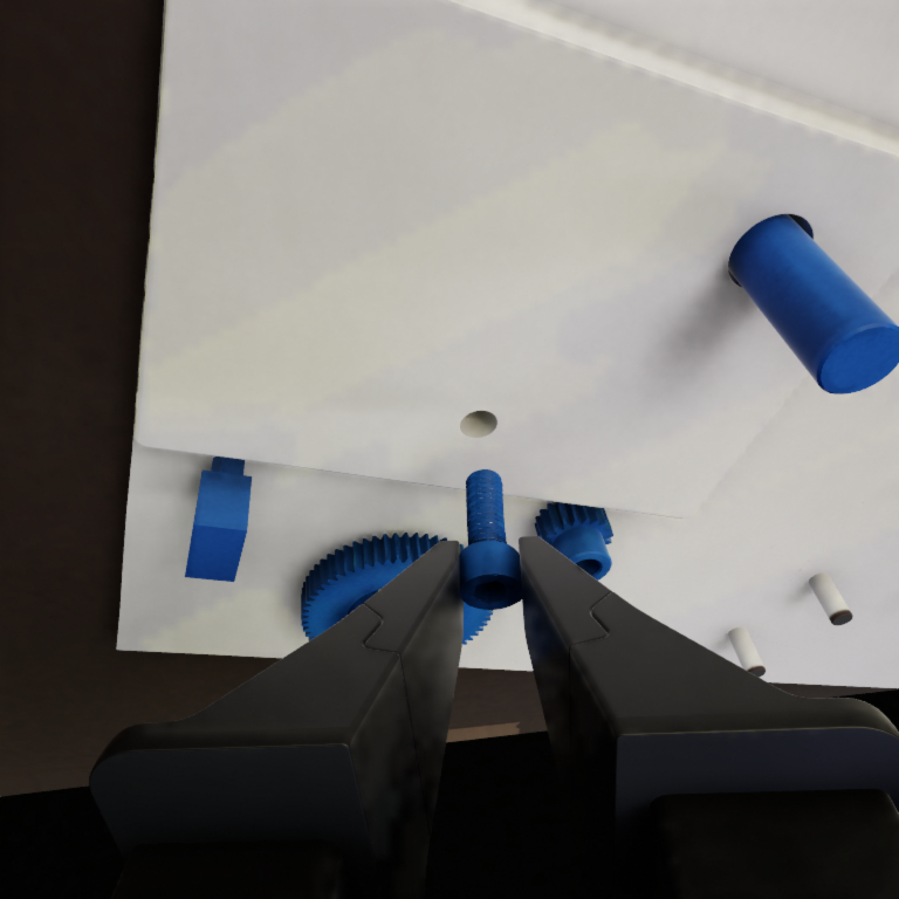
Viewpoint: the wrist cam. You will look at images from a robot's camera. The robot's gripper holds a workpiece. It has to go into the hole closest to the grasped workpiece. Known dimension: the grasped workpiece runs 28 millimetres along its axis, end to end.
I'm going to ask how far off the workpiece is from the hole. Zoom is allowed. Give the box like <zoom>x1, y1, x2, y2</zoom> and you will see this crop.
<zoom>310, 330, 610, 630</zoom>
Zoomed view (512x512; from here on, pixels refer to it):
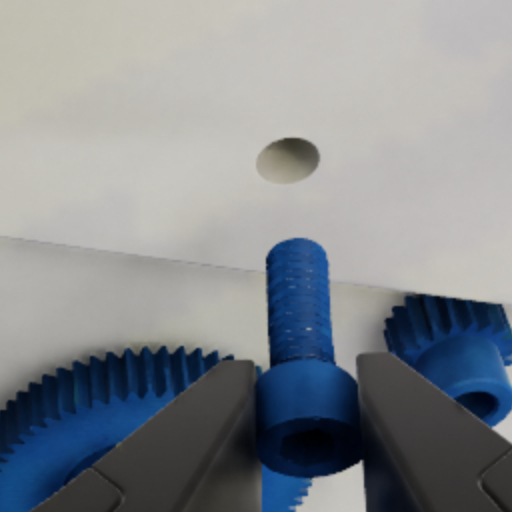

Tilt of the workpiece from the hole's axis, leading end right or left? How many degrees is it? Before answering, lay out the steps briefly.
Leading end at (297, 258)
20 mm back along its center line: (305, 390)
If it were straight, that would be at (325, 386)
The difference has a component of 20.8 px left
At about 8.72 px/mm, that's 20.8 / 8.72 = 2.4 mm
Its rear end leans asin(2.4 / 20) = 7° that way, so its leading end points right
Answer: 7° right

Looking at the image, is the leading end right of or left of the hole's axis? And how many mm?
1.7 mm left

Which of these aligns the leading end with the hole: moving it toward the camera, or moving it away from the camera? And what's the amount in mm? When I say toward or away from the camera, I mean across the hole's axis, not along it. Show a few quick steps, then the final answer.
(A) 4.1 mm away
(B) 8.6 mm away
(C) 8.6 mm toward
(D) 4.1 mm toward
Leading end at (297, 258), hole at (287, 162)
Gap along the axis ≈ 21.6 mm
Pushed straight in, it lands at (271, 144)
Its miss has a component of 21.4 px toward the camera
Scale that way ≈ 5.21 px/mm
Offset = 21.4 / 5.21 = 4.1 mm
Answer: A
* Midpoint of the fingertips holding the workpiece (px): (320, 380)
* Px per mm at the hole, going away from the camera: 5.1
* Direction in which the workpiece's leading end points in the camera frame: [-0.02, -0.72, 0.69]
